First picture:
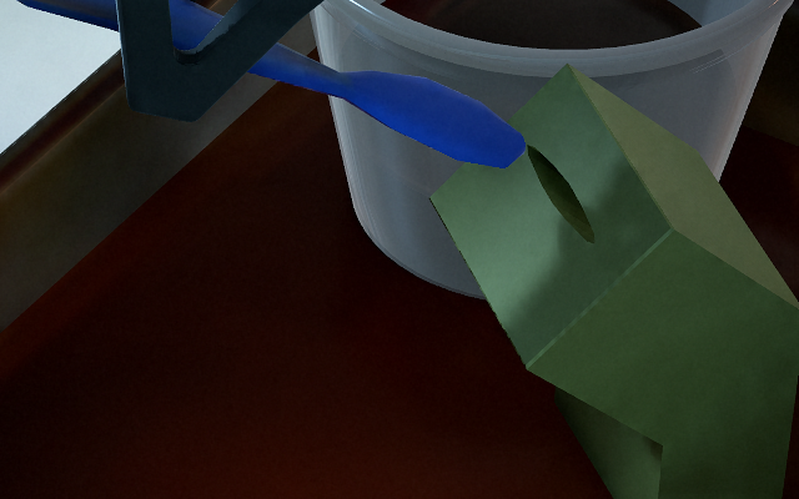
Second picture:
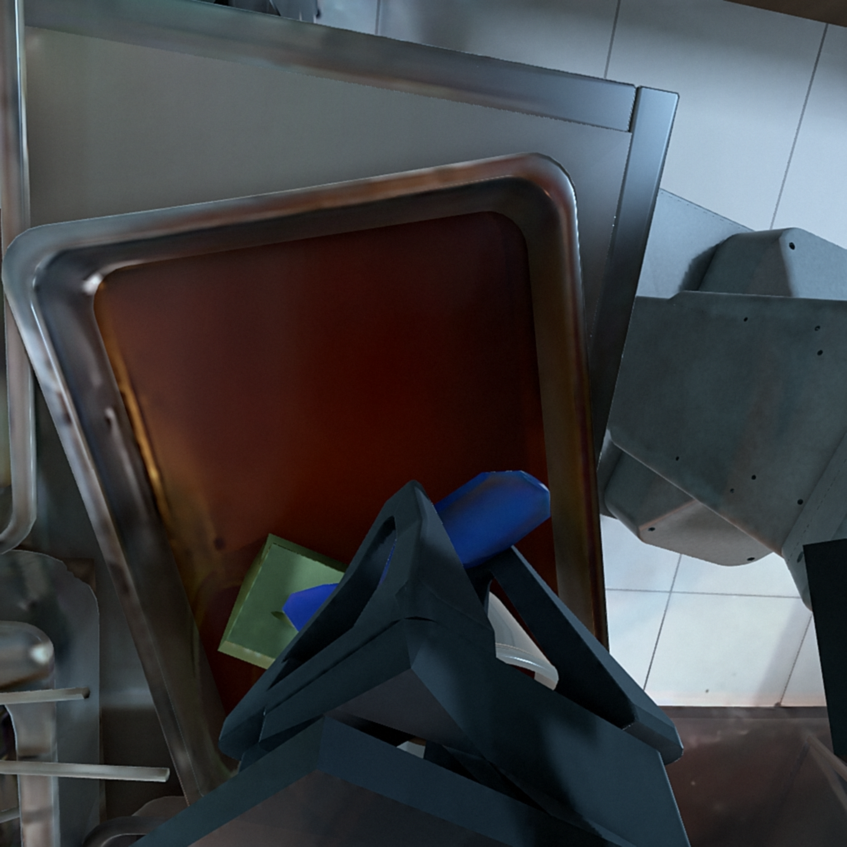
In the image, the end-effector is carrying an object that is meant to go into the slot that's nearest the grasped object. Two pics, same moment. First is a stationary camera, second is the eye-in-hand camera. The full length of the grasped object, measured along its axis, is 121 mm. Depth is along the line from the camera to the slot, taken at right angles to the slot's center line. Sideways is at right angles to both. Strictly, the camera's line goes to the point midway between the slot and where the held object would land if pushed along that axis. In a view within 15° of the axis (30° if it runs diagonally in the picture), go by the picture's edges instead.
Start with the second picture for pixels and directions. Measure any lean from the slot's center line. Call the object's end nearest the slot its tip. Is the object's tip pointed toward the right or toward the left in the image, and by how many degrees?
Toward the left, 19°
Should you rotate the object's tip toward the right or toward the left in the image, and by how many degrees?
Toward the right, 19°
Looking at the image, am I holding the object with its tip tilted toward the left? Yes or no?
Yes
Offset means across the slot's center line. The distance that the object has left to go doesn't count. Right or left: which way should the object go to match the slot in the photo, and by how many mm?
Right, 6.7 mm
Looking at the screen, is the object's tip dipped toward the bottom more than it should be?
Yes
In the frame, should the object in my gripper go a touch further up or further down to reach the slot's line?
up
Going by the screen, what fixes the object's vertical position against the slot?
Bring it higher
